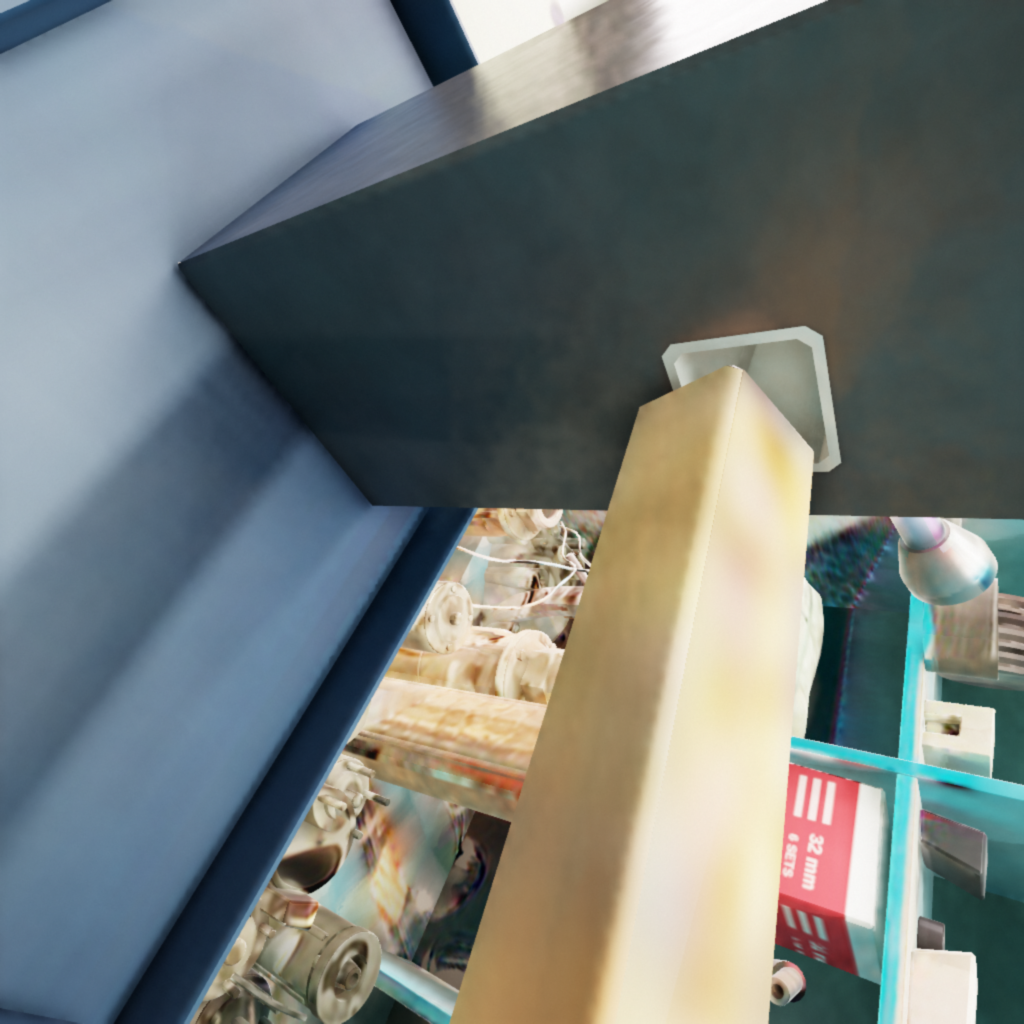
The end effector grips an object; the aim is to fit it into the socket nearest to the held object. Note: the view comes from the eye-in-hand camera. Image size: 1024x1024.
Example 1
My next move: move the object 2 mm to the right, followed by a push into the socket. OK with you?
Not yet. Tilt the object's rear end 5.1° to the left and 2.5° toward the viewer, pivoting on its leading end. Twist it 20.9° clockwise, as seen from its rear end. Then make that move, and slide it straight in.
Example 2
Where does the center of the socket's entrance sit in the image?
x=751, y=409
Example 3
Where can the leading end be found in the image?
x=724, y=426
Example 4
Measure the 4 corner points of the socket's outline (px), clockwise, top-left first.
x=671, y=354, x=810, y=337, x=830, y=463, x=707, y=465
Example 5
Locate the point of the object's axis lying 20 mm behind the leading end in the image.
x=694, y=579
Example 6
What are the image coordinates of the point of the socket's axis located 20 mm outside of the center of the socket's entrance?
x=709, y=547
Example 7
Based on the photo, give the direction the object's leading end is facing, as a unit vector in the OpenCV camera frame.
[0.32, -0.79, 0.53]
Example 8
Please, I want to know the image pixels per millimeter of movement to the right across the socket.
9.4
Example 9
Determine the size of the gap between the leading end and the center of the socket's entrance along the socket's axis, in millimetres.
4
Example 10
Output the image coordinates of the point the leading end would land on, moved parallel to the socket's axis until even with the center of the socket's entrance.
x=732, y=404
